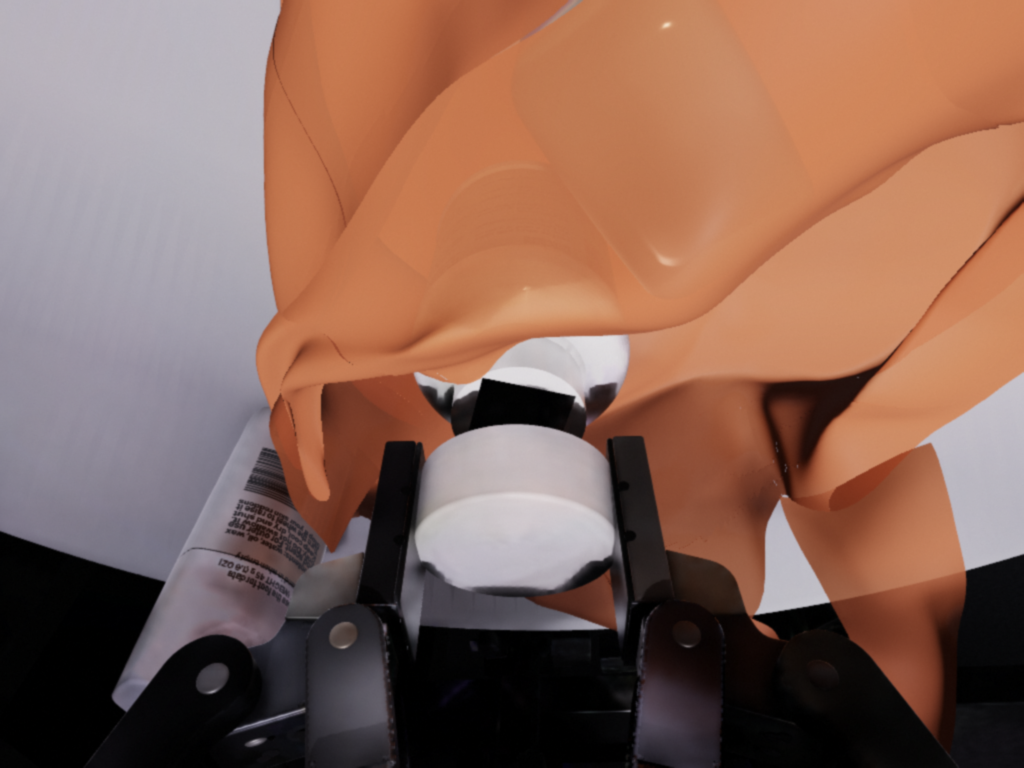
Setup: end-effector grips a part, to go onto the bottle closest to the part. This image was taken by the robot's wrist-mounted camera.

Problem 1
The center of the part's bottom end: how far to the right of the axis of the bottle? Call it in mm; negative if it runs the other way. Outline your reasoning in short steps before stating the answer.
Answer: Leading end at (517, 484), bottle at (518, 421)
Gap along the axis ≈ 19.4 mm
Pushed straight on, it lands at (518, 422)
Its miss has a component of 0.2 px to the left
Scale that way ≈ 4.41 px/mm
Offset = 0.2 / 4.41 = 0.0 mm
Answer: 0.0
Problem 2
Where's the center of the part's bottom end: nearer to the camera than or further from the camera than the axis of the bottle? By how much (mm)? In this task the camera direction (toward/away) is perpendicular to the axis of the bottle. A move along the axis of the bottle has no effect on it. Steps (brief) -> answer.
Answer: Leading end at (517, 484), bottle at (518, 421)
Gap along the axis ≈ 19.4 mm
Pushed straight on, it lands at (518, 422)
Its miss has a component of 1.0 px further from the camera
Scale that way ≈ 3.35 px/mm
Offset = 1.0 / 3.35 = 0.3 mm
Answer: 0.3 mm further
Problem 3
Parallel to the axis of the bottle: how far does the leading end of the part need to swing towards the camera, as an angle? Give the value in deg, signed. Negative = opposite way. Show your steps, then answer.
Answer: If it were straight, the part would be seen about 46° from end-on
It's seen about 56° from end-on
Its tail end leans 56 - 46 = 10° further from the camera, so its leading end points nearer to the camera
Answer: -10
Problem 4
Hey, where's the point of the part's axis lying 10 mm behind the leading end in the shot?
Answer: (516, 527)
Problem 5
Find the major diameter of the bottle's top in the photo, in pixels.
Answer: 136
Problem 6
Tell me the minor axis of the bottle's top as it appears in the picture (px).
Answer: 103
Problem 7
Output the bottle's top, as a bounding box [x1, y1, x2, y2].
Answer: [450, 366, 586, 470]
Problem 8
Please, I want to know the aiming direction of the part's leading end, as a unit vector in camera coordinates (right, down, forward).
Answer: [0.02, -0.74, 0.67]
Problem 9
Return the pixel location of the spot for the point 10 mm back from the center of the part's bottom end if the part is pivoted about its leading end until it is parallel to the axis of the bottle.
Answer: (516, 522)
